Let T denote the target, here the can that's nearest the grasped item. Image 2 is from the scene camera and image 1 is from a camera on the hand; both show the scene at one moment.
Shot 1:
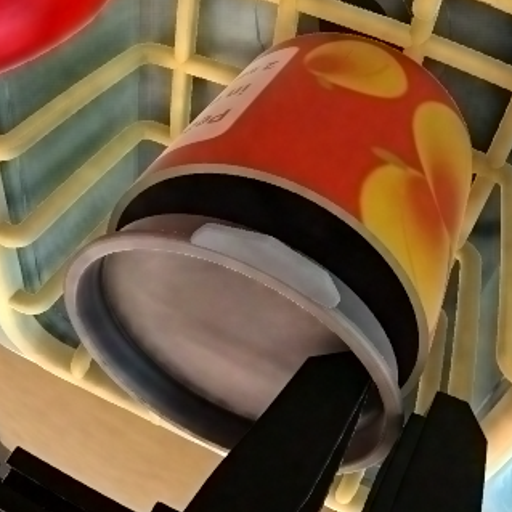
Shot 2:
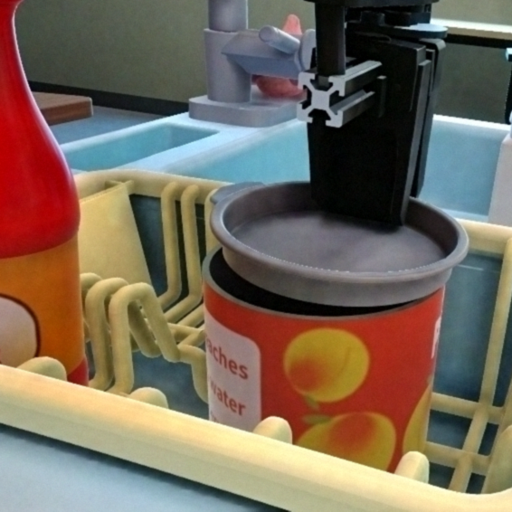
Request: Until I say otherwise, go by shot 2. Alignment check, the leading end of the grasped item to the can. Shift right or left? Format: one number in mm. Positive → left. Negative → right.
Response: 3.2
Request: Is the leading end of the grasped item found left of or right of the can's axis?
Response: right
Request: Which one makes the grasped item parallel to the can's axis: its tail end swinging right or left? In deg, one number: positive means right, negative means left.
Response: -3
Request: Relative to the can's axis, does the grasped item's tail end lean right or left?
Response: right
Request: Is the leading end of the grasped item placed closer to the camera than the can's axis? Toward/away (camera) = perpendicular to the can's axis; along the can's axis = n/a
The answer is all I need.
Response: yes
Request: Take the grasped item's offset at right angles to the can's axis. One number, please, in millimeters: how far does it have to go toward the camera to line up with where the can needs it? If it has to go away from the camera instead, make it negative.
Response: -2.0 mm
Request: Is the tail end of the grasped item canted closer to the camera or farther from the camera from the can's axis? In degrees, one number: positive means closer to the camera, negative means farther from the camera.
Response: 1
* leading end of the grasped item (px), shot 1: x=241, y=338
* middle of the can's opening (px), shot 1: x=256, y=311
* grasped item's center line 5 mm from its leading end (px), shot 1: x=229, y=360
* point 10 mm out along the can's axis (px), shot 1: x=233, y=352
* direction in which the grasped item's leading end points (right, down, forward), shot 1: [0.43, -0.72, 0.55]
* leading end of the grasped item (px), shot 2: x=340, y=251
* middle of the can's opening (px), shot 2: x=327, y=263
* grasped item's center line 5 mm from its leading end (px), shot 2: x=342, y=234
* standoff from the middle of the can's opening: 4.2 mm
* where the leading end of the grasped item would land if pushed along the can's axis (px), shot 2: x=339, y=266
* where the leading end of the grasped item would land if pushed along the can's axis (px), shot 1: x=250, y=322
